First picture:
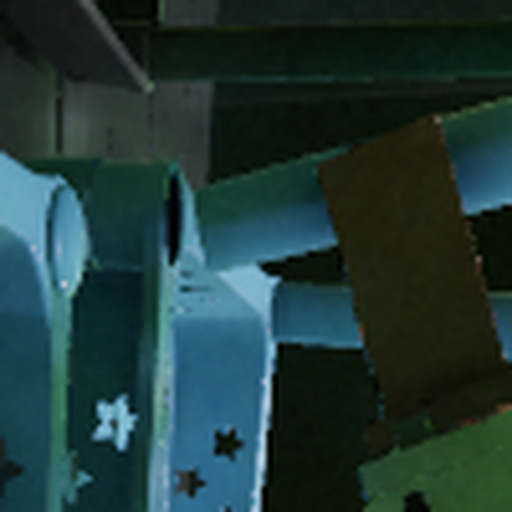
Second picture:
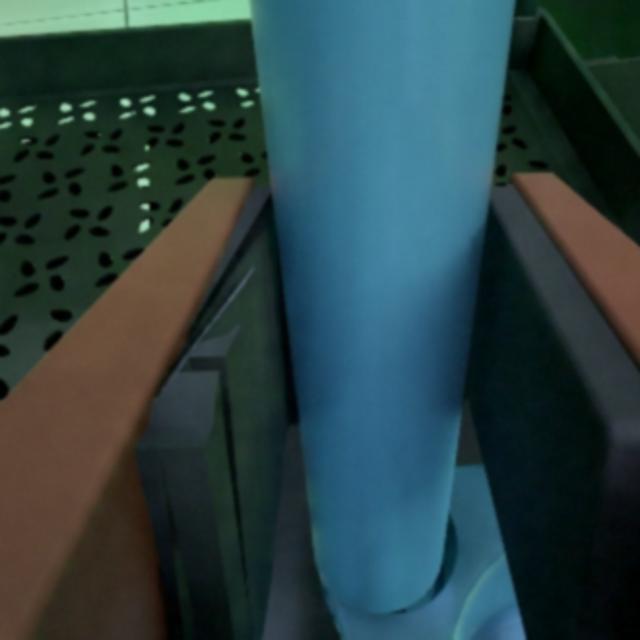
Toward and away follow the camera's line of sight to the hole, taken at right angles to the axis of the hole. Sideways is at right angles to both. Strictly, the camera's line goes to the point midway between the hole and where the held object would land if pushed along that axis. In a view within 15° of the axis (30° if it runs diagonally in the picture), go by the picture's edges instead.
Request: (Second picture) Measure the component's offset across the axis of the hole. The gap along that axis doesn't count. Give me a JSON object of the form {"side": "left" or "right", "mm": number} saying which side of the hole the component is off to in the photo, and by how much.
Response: {"side": "left", "mm": 1.9}
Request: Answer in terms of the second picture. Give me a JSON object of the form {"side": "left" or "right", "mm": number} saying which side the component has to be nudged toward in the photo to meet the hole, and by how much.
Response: {"side": "right", "mm": 1.9}
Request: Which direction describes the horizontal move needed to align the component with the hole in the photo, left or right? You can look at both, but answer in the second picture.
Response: Right
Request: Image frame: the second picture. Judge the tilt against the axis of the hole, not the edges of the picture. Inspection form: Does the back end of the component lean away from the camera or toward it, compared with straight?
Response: The back end leans 16° away from the camera.
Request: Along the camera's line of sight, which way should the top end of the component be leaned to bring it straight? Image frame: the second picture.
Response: Toward the camera
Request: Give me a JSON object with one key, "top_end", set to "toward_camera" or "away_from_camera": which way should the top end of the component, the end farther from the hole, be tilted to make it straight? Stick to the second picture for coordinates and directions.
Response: {"top_end": "toward_camera"}
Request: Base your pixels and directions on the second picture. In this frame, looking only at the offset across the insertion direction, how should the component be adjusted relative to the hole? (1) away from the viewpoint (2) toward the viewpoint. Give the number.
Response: 1
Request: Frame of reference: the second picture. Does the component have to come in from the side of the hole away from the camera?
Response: No
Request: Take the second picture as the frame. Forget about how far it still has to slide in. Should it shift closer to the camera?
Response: No
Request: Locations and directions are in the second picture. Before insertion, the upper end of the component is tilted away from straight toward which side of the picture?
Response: Left
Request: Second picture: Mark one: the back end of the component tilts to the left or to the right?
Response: left
